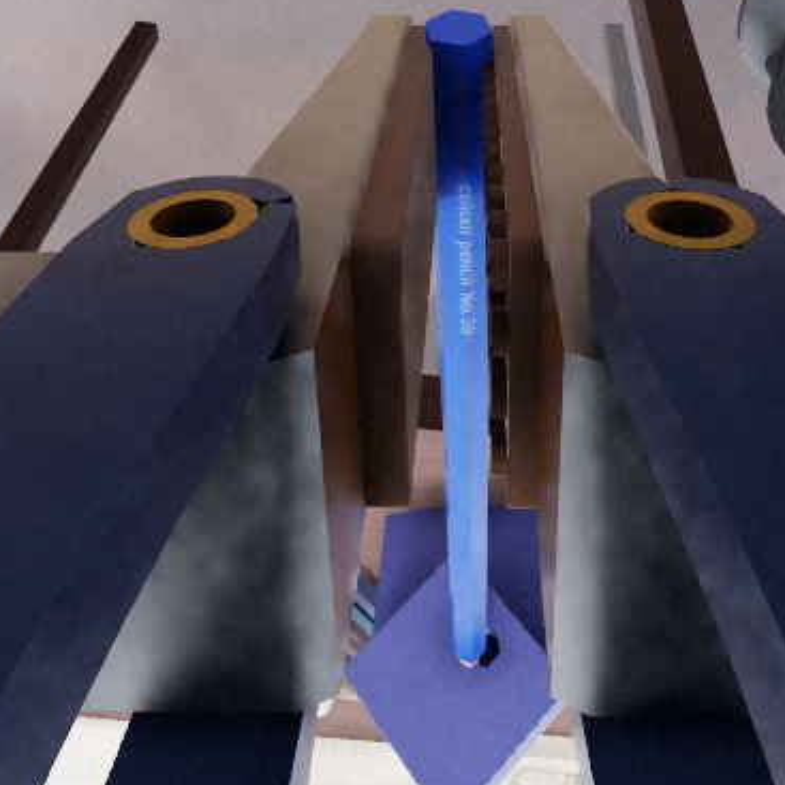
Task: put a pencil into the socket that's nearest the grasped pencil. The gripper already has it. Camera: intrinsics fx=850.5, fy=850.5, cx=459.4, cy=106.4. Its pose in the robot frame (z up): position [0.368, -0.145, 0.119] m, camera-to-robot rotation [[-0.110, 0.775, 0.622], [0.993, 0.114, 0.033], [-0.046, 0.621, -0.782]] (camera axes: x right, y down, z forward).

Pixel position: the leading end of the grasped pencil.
[469, 666]
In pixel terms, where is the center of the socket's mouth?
[481, 645]
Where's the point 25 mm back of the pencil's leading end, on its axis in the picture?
[468, 617]
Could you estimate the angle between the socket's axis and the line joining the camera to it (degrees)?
9°
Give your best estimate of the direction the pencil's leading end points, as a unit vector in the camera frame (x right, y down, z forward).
[0.01, 0.80, 0.60]
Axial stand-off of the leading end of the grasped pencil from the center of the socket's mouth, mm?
Can't tell exactly from nearly end-on: probably 0 to 22 mm. A look from the side would help.
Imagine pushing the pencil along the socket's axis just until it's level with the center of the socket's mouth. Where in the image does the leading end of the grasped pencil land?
[470, 667]
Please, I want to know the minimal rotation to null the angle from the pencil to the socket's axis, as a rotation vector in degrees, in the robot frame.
[-2, 15, 7]
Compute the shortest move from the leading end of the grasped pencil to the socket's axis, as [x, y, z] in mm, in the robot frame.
[-1.7, 2.3, -4.1]
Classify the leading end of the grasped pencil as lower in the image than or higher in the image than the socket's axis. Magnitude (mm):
Lower, 4.2 mm
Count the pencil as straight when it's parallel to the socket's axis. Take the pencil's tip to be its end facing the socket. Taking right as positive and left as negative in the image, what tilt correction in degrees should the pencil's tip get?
8°
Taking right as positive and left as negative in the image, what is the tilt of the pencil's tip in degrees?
-8°
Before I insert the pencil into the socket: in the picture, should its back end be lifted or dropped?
Dropped
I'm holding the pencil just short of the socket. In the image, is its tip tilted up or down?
Down
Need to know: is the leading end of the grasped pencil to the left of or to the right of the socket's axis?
Left
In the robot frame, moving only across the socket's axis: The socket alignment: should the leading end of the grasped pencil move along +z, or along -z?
-z
